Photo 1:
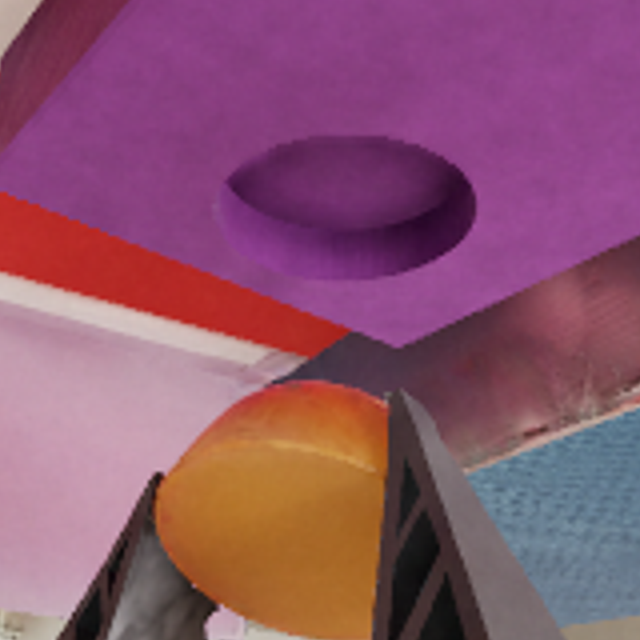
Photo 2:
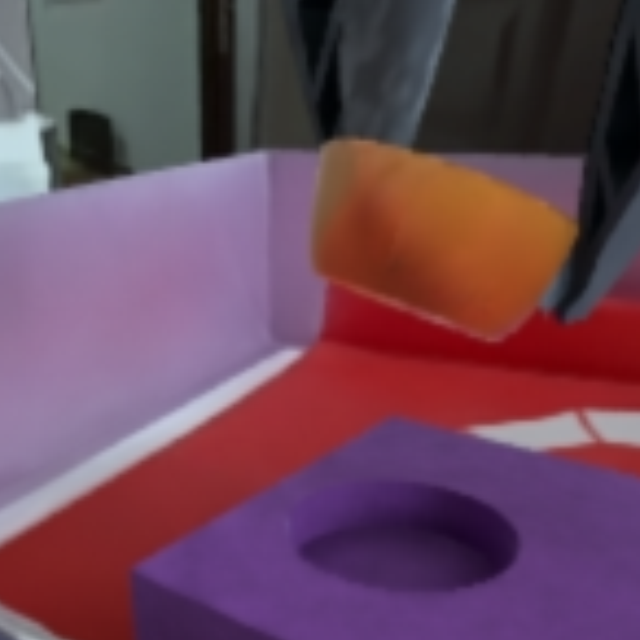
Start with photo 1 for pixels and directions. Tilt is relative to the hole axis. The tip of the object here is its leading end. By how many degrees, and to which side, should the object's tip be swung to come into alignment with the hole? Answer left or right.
10.9 degrees, left
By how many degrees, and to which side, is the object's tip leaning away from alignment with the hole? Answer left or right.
10.9 degrees, right
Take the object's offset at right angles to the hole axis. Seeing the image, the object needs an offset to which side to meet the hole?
The right
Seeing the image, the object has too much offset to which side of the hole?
The left
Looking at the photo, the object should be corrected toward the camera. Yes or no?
Yes
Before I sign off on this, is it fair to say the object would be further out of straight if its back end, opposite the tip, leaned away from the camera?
No
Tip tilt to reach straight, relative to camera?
22.1° toward the camera.
